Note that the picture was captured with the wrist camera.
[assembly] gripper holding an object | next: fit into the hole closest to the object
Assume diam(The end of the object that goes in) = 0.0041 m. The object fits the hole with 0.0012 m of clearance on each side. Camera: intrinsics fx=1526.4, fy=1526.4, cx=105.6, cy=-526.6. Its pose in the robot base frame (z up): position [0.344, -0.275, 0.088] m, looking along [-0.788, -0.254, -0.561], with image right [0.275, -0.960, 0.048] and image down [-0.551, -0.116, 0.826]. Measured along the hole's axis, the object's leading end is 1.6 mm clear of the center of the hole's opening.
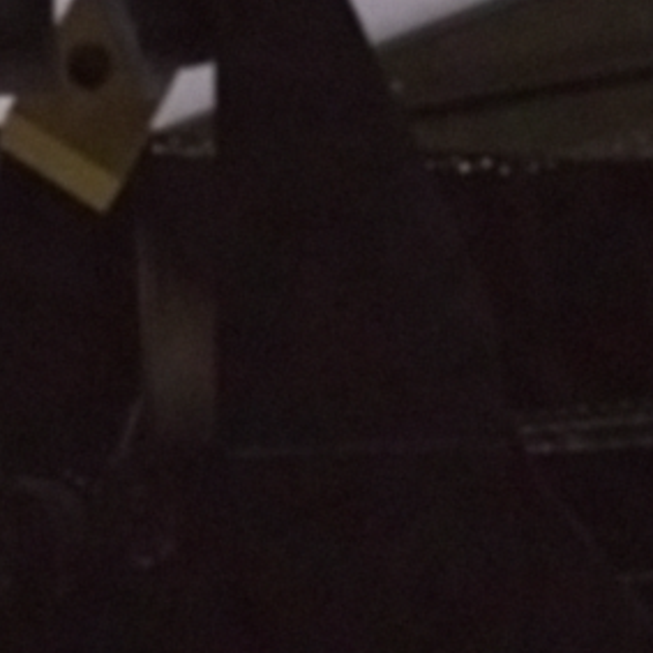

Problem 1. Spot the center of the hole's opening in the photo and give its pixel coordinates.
[89, 64]
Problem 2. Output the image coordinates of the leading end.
[151, 85]
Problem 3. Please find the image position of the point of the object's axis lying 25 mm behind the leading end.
[142, 59]
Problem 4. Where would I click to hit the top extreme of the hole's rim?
[89, 40]
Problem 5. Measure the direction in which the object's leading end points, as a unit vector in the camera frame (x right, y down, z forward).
[0.07, 0.48, 0.87]
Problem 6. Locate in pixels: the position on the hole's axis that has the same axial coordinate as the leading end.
[90, 61]
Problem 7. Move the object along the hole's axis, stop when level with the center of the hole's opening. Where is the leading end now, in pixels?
[150, 88]
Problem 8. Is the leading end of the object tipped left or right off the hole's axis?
Right
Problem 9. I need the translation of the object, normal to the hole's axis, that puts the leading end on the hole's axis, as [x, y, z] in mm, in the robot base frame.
[-1.4, 8.3, -3.4]
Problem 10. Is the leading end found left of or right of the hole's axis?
Right
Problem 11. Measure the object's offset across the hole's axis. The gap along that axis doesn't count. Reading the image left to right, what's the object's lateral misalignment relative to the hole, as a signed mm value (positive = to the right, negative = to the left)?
+8.6 mm
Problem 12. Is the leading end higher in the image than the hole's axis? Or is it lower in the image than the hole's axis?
Lower
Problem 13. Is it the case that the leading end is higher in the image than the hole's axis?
No
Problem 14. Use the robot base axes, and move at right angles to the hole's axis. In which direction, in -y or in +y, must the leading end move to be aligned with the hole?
+y
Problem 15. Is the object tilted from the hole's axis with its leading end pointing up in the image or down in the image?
Up
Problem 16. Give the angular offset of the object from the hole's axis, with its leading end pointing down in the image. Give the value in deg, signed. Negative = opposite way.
-5.6
